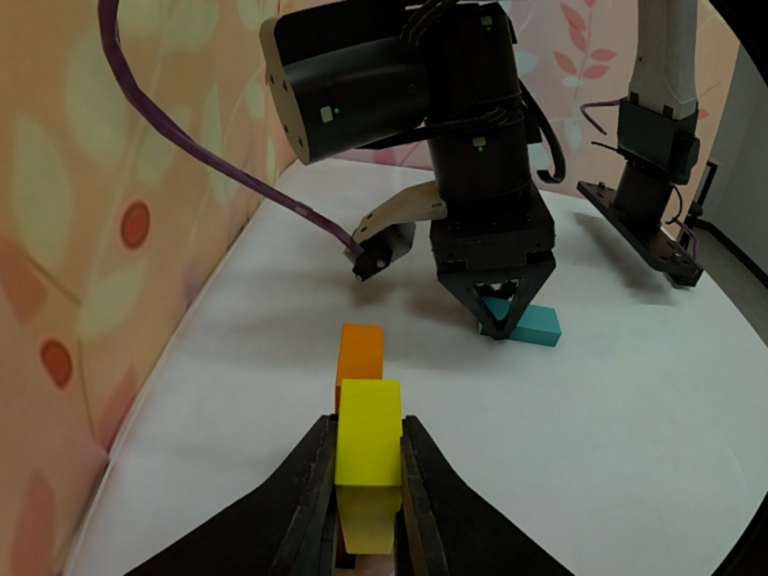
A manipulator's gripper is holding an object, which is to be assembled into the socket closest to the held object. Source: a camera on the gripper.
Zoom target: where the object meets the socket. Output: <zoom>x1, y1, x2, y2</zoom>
<zoom>260, 346, 490, 576</zoom>
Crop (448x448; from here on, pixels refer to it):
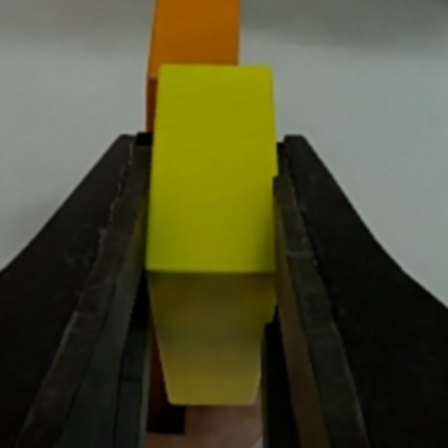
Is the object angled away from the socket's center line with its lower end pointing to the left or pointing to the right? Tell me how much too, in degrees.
4 deg right
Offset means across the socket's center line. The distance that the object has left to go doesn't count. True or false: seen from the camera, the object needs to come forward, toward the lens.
True
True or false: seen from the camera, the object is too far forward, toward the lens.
False
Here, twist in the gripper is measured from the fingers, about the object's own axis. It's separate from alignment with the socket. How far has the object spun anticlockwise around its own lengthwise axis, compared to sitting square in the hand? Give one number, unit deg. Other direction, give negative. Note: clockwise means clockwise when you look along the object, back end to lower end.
+1
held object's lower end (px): [211, 330]
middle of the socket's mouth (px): [150, 362]
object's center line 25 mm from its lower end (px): [212, 277]
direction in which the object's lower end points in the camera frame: [-0.04, 0.81, 0.59]
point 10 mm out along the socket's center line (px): [150, 348]
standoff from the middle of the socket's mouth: 19 mm
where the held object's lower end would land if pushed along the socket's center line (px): [205, 359]
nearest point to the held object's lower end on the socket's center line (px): [150, 333]
